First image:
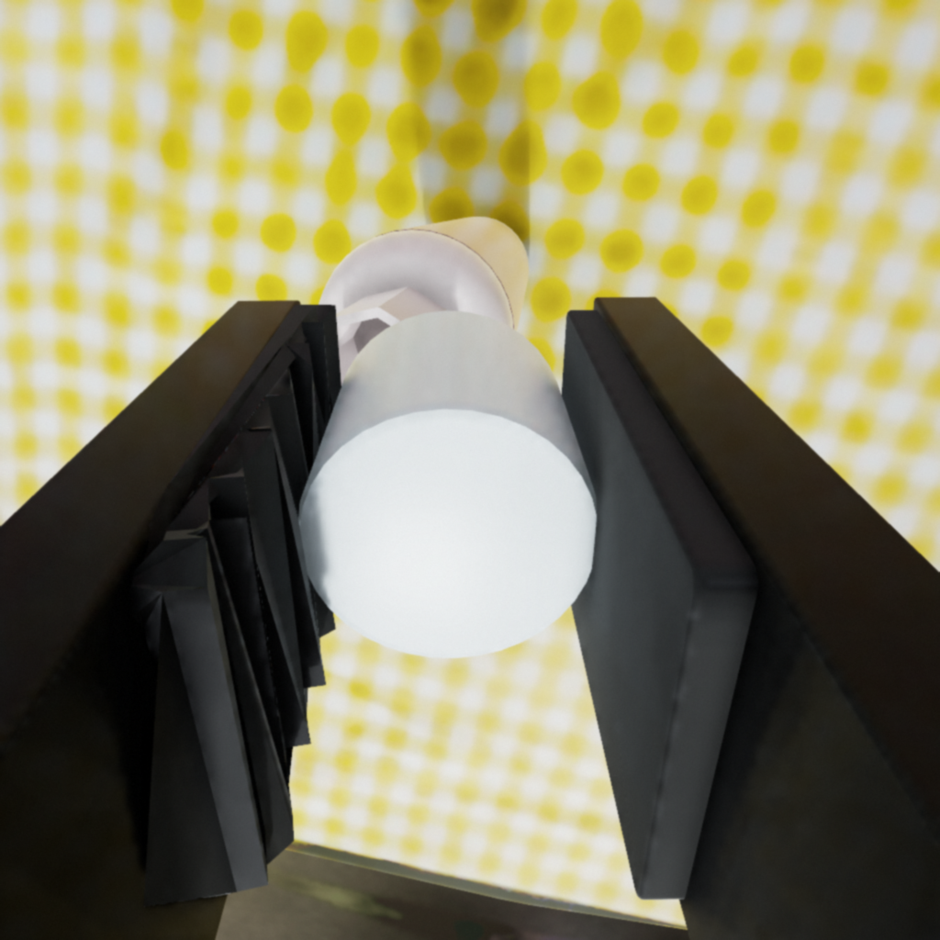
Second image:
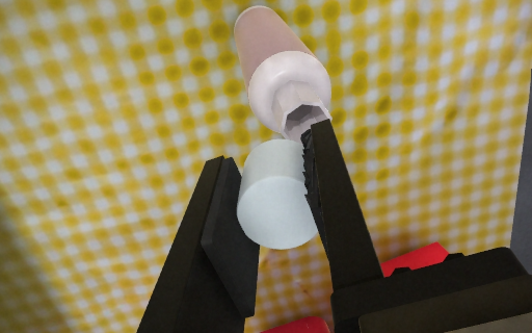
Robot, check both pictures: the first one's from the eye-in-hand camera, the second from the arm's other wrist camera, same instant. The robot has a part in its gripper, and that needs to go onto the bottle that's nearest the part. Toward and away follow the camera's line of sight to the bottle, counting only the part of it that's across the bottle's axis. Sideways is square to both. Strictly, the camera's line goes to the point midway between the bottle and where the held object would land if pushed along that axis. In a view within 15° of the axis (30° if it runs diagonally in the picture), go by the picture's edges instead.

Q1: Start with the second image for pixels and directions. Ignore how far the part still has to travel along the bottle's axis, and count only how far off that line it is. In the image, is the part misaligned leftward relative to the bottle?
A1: Yes

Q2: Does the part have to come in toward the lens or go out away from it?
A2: in

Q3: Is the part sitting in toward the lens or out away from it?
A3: out

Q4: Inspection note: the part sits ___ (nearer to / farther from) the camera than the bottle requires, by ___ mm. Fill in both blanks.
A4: Farther from, 2 mm

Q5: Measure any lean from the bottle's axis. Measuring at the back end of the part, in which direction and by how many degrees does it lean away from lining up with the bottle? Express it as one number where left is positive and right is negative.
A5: +8°

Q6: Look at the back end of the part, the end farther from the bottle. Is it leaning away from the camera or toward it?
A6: Toward it
